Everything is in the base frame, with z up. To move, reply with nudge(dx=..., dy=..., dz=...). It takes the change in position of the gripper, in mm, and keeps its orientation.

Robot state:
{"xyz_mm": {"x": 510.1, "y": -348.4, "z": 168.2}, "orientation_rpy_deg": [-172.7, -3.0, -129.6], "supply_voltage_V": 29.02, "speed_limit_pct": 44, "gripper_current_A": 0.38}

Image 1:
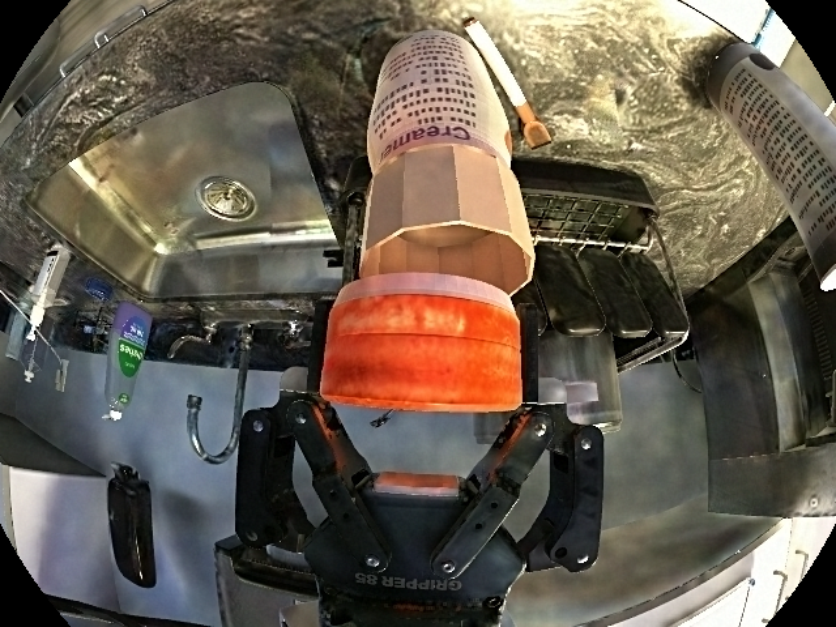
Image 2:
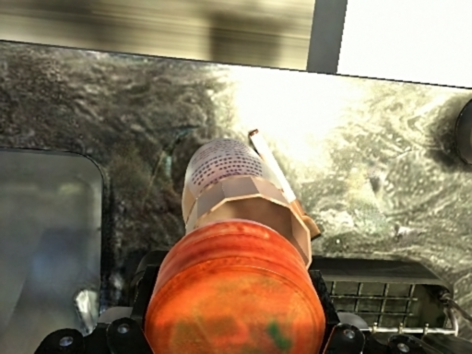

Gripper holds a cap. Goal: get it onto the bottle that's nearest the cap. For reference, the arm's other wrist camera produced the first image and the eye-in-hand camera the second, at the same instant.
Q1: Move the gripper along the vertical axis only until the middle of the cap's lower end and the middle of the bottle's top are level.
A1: nudge(dx=0.0, dy=0.0, dz=-7.0)
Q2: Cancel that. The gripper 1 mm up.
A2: nudge(dx=0.0, dy=0.0, dz=1.0)
